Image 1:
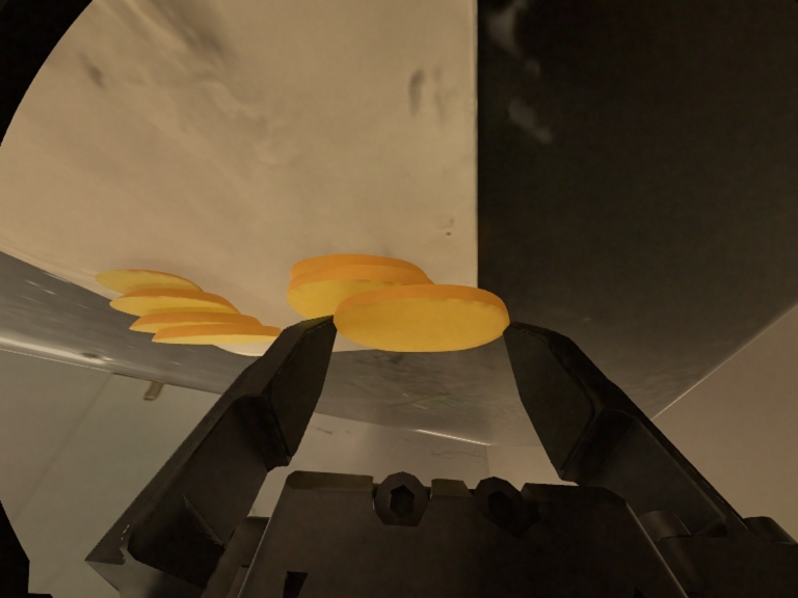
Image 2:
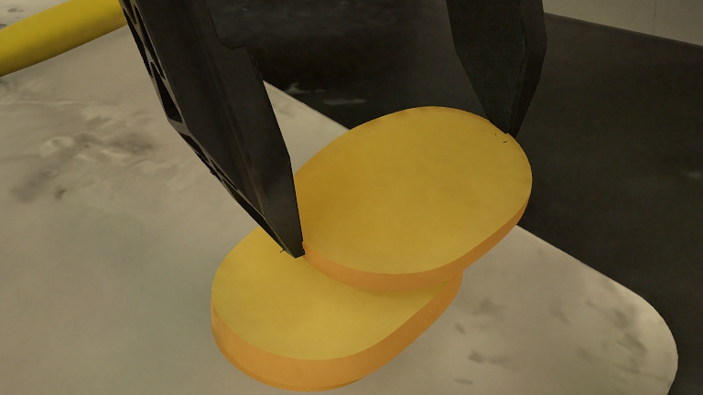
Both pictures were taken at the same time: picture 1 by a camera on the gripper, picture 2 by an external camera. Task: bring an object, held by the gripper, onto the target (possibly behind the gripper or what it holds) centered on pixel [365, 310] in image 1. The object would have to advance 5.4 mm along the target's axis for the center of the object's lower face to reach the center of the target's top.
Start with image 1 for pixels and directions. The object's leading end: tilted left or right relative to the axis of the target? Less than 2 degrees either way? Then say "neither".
neither
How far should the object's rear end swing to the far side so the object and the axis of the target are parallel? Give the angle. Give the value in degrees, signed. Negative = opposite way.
-1
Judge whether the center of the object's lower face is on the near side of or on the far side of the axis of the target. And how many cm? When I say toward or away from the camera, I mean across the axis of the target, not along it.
near side, 0.56 cm
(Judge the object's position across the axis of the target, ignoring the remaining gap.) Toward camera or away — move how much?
5.6 mm away from the camera.
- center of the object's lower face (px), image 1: [419, 318]
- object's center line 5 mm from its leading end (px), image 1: [419, 329]
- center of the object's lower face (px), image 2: [411, 196]
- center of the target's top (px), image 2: [345, 258]
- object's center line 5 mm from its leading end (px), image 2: [413, 183]
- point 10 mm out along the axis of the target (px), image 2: [345, 235]
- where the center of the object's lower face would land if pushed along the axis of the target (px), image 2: [409, 208]
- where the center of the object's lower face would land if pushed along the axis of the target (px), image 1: [419, 308]
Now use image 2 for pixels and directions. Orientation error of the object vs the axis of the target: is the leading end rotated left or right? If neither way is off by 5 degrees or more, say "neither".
neither
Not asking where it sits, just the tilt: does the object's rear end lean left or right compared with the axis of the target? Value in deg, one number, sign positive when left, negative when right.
-1
